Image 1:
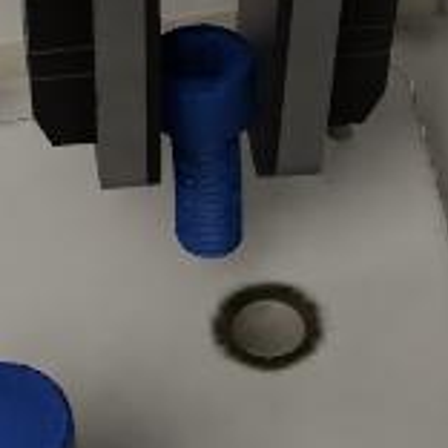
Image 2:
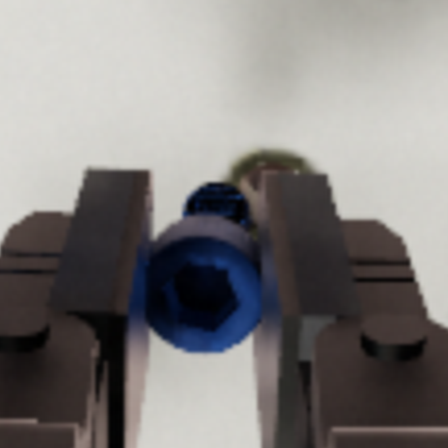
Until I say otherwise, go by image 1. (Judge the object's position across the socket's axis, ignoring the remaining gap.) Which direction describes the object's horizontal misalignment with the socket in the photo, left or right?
Left
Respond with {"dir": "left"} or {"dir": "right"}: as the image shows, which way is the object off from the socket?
{"dir": "left"}
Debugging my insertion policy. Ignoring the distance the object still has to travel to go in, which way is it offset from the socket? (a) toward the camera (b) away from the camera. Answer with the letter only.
b
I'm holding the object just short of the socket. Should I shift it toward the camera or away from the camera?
I should shift it toward the camera.
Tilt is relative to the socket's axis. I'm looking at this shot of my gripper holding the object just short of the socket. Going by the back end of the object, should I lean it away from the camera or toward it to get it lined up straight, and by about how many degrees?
Toward the camera, 7°
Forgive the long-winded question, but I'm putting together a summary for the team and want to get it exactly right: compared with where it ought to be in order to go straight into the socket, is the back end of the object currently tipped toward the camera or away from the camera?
Away
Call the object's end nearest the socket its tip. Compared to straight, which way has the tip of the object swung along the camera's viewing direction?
Toward the camera
